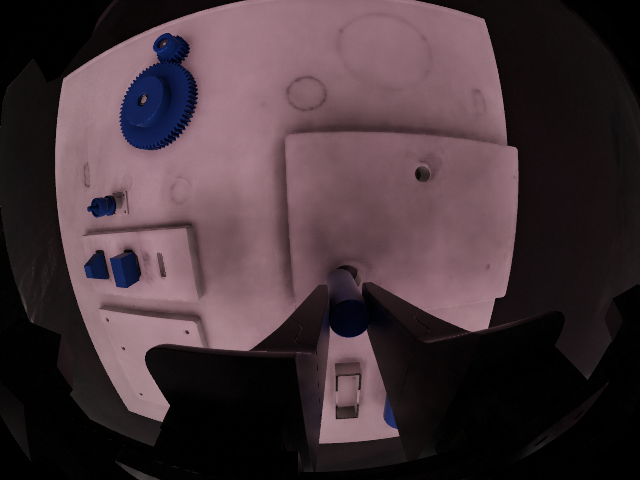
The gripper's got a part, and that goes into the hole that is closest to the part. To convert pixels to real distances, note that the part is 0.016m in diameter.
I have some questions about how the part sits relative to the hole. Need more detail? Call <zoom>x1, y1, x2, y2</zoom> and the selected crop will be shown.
<zoom>290, 230, 400, 340</zoom>
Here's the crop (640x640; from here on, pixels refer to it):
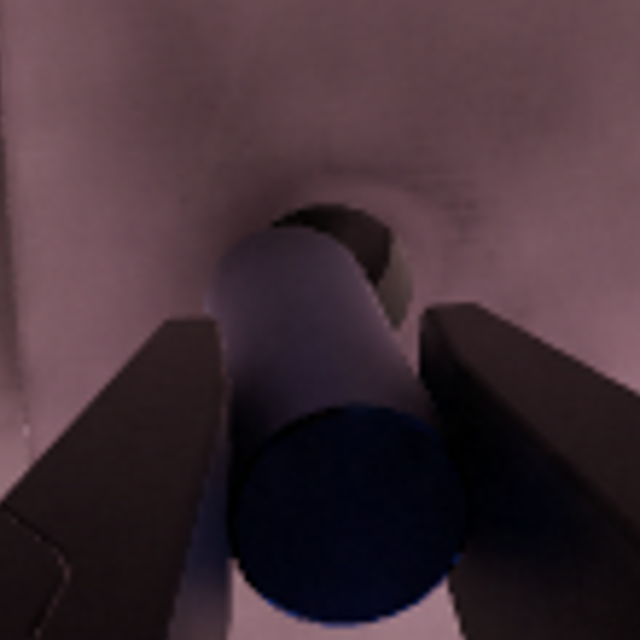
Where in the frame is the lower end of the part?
(286, 304)
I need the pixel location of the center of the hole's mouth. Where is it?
(325, 288)
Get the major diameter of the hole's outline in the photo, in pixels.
176 px
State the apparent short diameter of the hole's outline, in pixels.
161 px
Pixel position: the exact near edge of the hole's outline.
(307, 207)
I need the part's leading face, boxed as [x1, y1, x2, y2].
[203, 224, 368, 382]
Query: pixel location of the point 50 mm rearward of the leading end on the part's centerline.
(351, 521)
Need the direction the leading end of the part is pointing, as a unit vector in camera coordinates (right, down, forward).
[-0.01, -0.12, 0.99]
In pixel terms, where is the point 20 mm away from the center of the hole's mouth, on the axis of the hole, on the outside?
(348, 374)
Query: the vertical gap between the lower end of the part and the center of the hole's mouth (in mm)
2 mm
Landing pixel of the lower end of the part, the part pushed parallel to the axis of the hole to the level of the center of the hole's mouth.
(284, 296)
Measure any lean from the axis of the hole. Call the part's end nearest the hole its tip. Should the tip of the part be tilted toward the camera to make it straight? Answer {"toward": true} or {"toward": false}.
{"toward": true}
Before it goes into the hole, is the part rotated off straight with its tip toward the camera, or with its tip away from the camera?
It's rotated with its tip away from the camera.
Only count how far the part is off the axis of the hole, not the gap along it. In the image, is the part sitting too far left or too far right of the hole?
Left
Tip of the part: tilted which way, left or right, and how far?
2° to the left
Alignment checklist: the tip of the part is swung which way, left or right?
left
